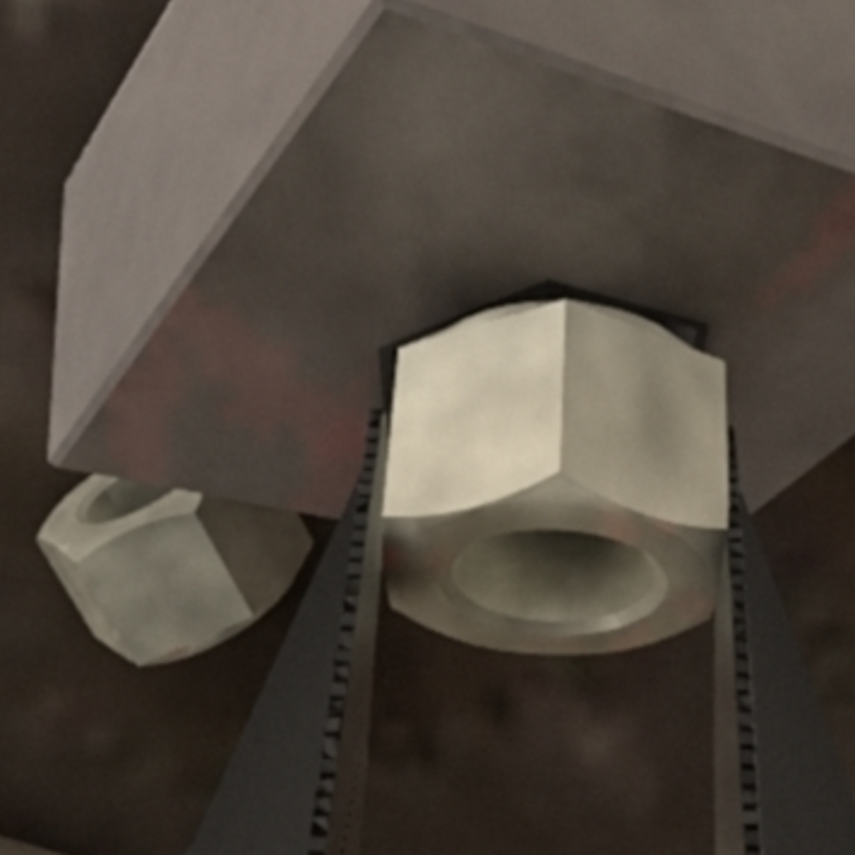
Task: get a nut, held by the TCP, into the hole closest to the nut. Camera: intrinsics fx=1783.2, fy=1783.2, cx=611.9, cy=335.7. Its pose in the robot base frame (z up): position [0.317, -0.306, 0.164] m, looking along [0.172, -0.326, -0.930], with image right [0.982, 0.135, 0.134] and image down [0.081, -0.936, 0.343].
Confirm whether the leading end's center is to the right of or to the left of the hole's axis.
right
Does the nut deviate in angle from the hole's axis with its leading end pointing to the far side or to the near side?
far side
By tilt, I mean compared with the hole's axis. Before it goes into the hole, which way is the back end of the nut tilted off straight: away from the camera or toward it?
The back end is tilted 2° toward the camera.
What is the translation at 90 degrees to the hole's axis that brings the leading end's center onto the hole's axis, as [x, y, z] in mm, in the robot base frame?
[0.8, -7.0, -5.0]
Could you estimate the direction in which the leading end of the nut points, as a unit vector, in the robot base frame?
[0.04, 0.58, -0.82]
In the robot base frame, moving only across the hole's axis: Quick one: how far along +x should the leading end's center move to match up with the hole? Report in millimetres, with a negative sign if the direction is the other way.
1
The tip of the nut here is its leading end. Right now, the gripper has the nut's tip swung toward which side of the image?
Right
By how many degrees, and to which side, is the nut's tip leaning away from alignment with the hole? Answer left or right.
8 degrees, right
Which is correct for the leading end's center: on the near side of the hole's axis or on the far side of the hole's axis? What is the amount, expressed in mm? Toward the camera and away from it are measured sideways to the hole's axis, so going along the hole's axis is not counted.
near side, 9 mm
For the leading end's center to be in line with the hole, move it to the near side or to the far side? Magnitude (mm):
far side, 9 mm
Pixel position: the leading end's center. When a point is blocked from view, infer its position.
x=560, y=386
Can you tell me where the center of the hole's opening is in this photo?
x=543, y=387
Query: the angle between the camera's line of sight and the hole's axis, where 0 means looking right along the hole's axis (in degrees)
58°
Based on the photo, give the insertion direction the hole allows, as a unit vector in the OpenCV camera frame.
[-0.12, -0.82, 0.55]
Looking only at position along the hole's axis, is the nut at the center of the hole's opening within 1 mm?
no
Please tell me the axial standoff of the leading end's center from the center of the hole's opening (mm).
6 mm
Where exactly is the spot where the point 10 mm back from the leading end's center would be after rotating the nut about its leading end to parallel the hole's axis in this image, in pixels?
x=577, y=526
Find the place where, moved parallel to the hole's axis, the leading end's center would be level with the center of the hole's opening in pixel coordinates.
x=551, y=315
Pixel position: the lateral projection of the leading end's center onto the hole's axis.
x=551, y=456
